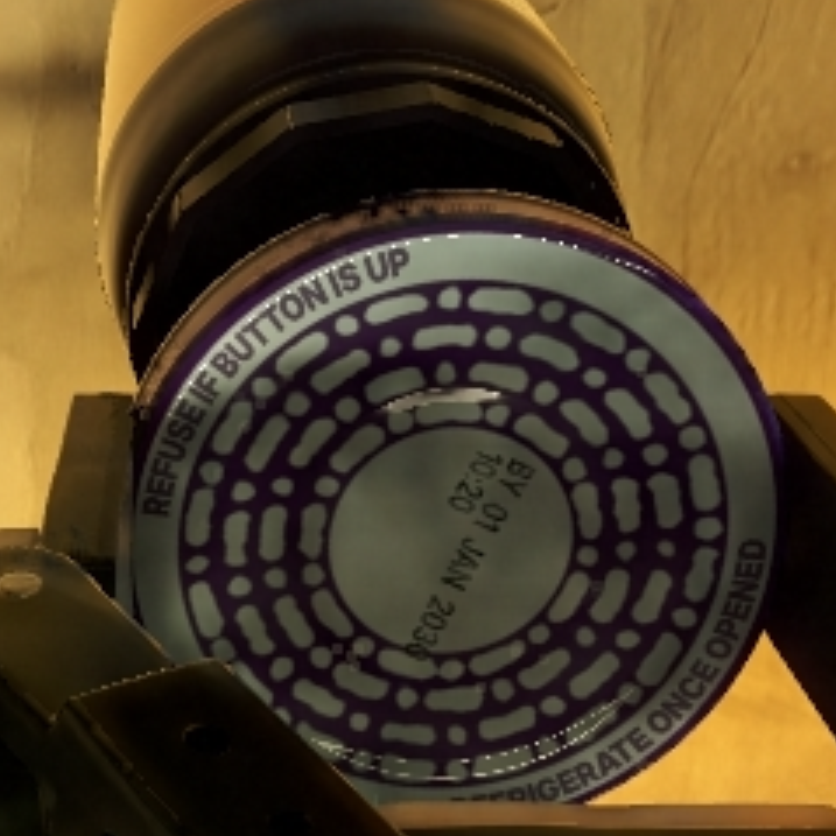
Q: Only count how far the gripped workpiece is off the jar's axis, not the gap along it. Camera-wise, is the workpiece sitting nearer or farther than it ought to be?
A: farther
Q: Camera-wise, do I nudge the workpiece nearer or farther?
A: nearer
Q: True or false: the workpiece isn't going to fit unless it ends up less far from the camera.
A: True
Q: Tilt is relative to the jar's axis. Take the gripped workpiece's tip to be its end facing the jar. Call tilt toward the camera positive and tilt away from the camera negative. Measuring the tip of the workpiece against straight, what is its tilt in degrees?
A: -12°
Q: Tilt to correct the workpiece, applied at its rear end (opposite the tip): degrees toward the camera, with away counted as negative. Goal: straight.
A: -12°
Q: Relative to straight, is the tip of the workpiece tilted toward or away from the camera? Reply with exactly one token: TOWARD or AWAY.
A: AWAY
